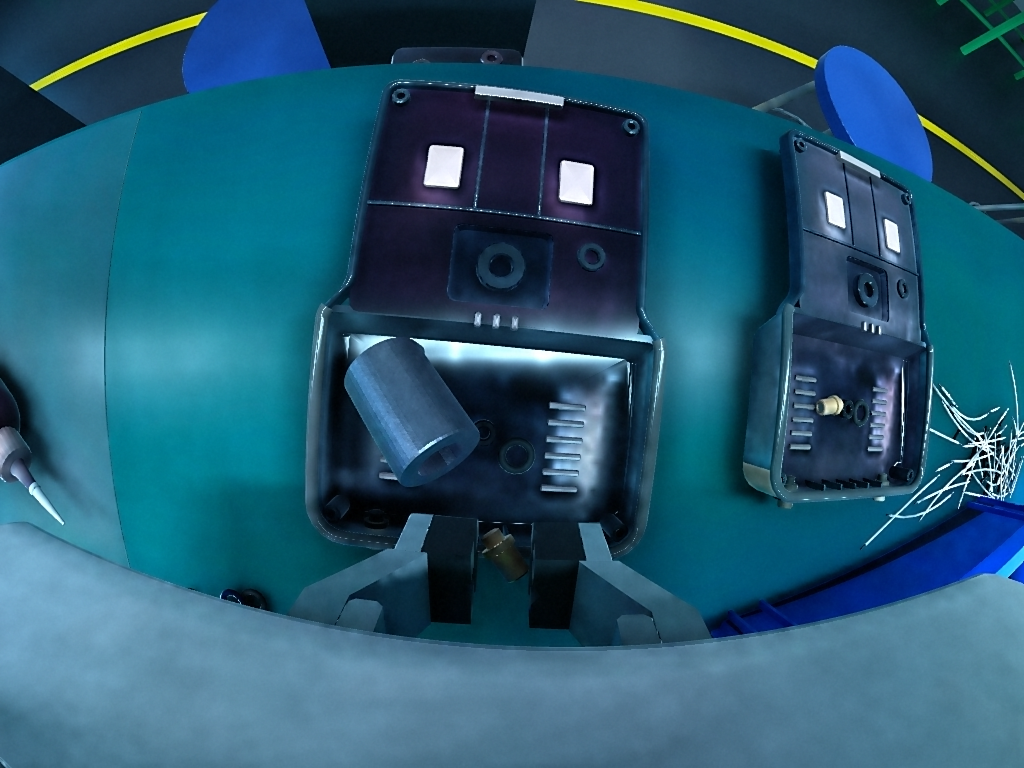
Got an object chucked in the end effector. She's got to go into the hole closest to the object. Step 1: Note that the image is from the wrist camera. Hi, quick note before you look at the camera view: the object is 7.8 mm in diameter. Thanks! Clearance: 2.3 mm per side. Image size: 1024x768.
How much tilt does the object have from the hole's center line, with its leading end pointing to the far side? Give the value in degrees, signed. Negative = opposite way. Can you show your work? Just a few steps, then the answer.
If it were straight, the object would be seen about 82° from end-on
It's seen about 95° from end-on
Its back end leans 95 - 82 = 13° to the far side, so its leading end points to the near side
=> -13
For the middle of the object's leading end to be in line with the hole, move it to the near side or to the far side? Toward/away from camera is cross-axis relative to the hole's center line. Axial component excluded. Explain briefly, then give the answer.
Leading end at (488, 532), hole at (441, 459)
Gap along the axis ≈ 19.8 mm
Pushed straight in, it lands at (441, 462)
Its miss has a component of 2.4 px to the far side
Scale that way ≈ 1.42 px/mm
Offset = 2.4 / 1.42 = 1.7 mm
=> Near side
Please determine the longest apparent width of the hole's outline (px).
53
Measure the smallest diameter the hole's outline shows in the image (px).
18
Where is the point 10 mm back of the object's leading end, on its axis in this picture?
(513, 569)
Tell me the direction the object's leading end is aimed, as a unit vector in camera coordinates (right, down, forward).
[-0.55, -0.82, 0.15]
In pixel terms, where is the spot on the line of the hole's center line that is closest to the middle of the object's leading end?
(489, 530)
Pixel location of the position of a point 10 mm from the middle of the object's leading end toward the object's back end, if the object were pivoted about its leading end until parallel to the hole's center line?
(514, 569)
